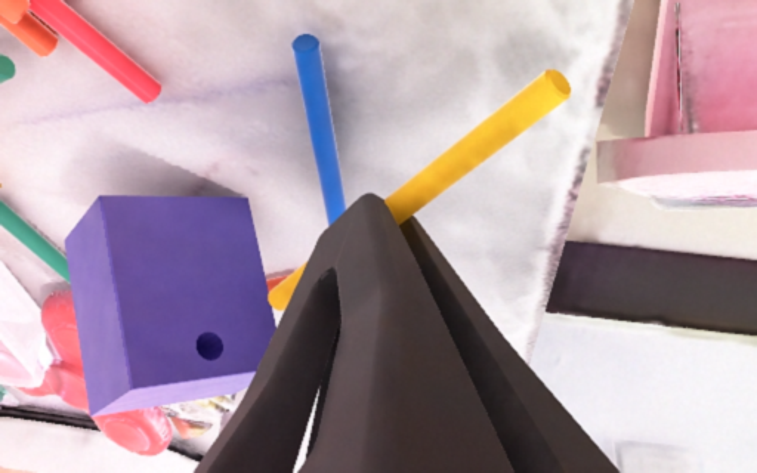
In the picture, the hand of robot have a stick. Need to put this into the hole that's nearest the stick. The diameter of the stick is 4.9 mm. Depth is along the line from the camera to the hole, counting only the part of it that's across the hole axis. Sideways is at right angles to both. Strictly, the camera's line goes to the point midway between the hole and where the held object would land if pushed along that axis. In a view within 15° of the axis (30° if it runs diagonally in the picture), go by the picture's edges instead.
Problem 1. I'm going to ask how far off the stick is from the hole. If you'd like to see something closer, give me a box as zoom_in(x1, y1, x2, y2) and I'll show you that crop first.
zoom_in(180, 230, 330, 380)
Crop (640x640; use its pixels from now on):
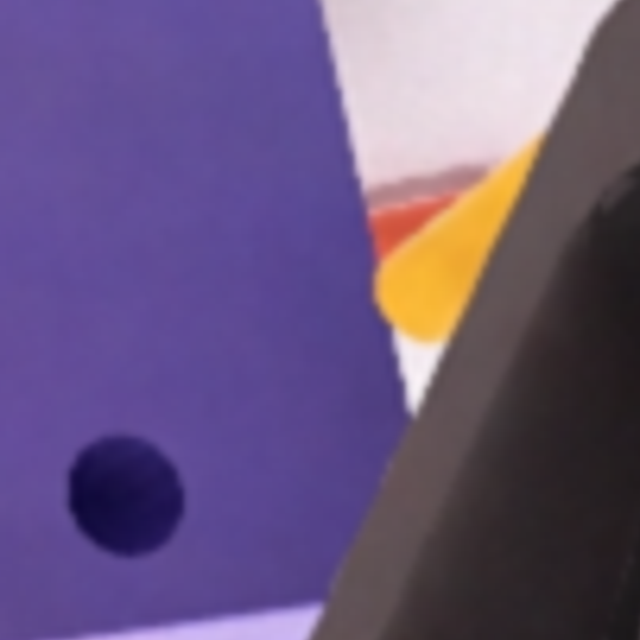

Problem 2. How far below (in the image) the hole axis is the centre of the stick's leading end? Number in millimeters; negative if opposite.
-0.3

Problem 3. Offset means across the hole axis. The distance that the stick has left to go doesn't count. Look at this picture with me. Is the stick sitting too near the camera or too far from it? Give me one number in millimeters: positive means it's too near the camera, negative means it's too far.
-7.5 mm

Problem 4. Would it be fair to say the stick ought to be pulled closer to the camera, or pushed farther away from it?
pulled

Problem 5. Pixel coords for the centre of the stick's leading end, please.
x=417, y=300

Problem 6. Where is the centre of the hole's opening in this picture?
x=126, y=495

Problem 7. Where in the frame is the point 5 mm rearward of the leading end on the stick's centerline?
x=473, y=257

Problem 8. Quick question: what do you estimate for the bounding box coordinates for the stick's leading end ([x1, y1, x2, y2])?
[371, 251, 463, 348]

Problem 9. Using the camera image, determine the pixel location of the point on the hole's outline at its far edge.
x=173, y=464

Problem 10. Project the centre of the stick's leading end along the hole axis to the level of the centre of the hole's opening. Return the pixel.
x=237, y=416
